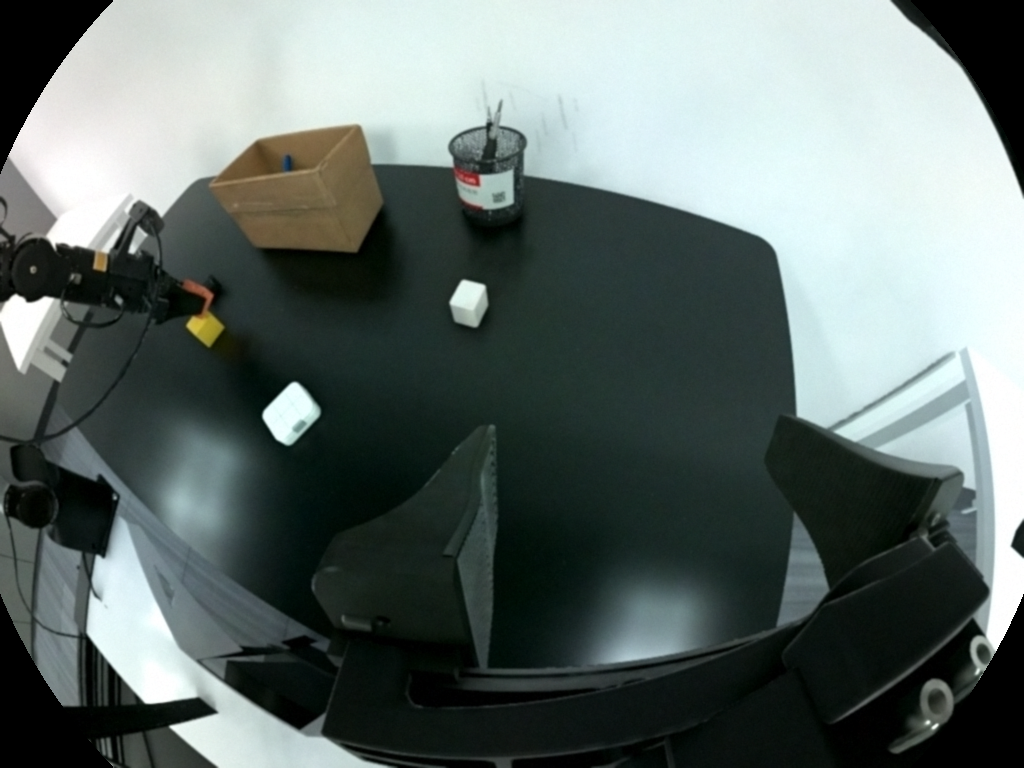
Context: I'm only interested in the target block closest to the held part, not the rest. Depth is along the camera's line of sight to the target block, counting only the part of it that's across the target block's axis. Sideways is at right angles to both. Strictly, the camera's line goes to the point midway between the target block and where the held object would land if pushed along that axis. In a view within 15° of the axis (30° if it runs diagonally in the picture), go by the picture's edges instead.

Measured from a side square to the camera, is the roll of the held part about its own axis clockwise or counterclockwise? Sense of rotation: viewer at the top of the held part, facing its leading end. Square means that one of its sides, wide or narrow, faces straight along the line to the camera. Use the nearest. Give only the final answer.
clockwise
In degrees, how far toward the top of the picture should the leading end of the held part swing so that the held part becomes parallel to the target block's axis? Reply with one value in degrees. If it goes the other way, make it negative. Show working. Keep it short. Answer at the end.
Leading end at (203, 303)
10 mm back along its center line: (197, 301)
If it were straight, that would be at (199, 298)
The difference has a component of 2.6 px toward the bottom of the picture
At about 0.79 px/mm, that's 2.6 / 0.79 = 3.3 mm
Its top leans asin(3.3 / 10) = 19° that way, so its leading end points toward the top of the picture
Answer: -19
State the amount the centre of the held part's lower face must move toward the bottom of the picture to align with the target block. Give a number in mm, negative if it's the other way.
20.0
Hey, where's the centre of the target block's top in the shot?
(198, 319)
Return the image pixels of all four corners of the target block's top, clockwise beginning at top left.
(201, 305), (211, 313), (195, 335), (185, 325)
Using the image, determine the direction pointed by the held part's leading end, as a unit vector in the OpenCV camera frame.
[0.18, 0.14, 0.97]
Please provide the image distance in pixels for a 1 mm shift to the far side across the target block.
0.4
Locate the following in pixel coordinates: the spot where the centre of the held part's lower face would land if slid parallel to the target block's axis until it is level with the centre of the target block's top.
(208, 308)
